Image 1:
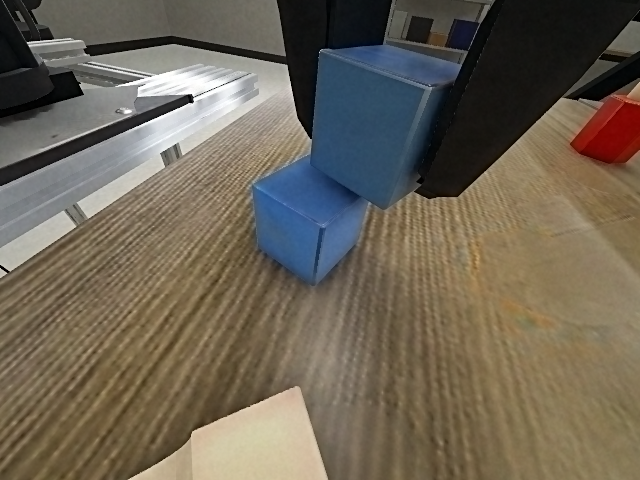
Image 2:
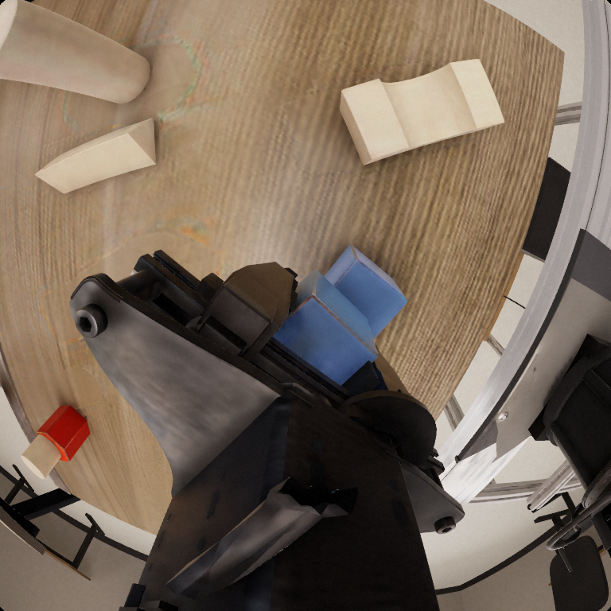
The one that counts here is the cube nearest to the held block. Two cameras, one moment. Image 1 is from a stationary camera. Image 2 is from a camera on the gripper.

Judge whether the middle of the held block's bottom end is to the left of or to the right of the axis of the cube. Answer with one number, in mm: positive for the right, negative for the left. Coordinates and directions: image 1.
18

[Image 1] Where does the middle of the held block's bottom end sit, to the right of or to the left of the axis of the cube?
Right

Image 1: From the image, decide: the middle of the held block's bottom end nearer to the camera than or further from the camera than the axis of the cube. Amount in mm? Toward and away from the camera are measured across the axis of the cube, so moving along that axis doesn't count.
5 mm further

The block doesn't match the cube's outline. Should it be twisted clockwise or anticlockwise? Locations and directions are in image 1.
anticlockwise

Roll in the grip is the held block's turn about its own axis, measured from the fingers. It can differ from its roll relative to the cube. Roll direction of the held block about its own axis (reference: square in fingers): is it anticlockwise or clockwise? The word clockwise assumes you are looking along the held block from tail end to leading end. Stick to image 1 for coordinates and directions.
Clockwise
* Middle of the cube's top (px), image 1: (314, 183)
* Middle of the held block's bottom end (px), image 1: (372, 171)
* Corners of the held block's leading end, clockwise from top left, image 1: (308, 165), (363, 141), (434, 176), (386, 213)
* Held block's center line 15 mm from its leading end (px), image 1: (387, 123)
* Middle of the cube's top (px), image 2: (360, 308)
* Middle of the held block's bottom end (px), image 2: (315, 318)
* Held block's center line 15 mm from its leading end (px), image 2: (313, 335)
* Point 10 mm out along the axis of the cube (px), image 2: (363, 319)
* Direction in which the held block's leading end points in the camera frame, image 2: [0.06, -0.36, 0.93]
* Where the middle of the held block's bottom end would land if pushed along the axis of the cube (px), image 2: (315, 313)
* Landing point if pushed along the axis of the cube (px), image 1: (368, 184)
